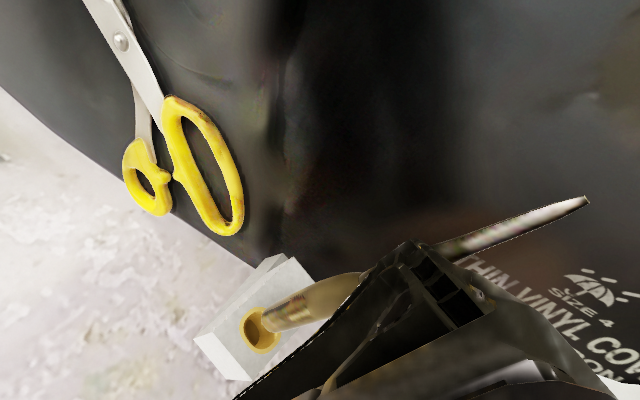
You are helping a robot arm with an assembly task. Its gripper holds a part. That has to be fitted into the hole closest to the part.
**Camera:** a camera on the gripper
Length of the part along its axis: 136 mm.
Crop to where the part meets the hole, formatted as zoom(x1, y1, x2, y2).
zoom(230, 260, 360, 390)
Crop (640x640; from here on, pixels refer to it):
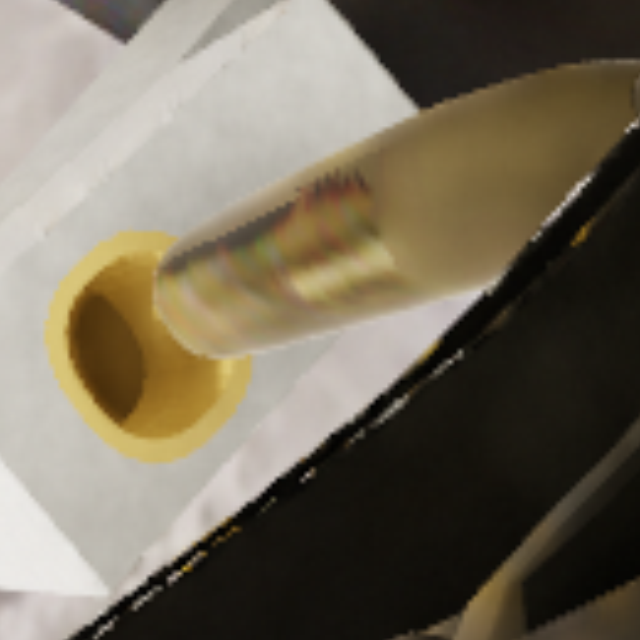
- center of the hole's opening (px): (151, 343)
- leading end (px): (201, 295)
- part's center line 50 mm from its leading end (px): (487, 188)
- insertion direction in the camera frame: [-0.47, 0.38, 0.80]
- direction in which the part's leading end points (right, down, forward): [-0.52, 0.41, 0.75]
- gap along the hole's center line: 1.8 mm
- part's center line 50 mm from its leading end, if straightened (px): (451, 219)
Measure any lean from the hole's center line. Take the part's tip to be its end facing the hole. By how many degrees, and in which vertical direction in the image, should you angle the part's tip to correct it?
2° up
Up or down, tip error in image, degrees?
Down 2°
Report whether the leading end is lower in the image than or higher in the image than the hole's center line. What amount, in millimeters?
higher, 2.9 mm
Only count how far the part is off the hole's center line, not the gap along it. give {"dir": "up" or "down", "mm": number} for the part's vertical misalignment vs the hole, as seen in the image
{"dir": "up", "mm": 2.9}
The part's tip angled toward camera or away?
toward
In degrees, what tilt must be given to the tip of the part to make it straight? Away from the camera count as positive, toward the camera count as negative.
+4°
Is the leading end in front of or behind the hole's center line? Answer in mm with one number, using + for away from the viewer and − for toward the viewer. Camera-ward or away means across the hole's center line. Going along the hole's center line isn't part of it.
+5.1
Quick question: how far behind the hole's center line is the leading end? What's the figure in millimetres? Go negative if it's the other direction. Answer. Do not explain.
+5.1
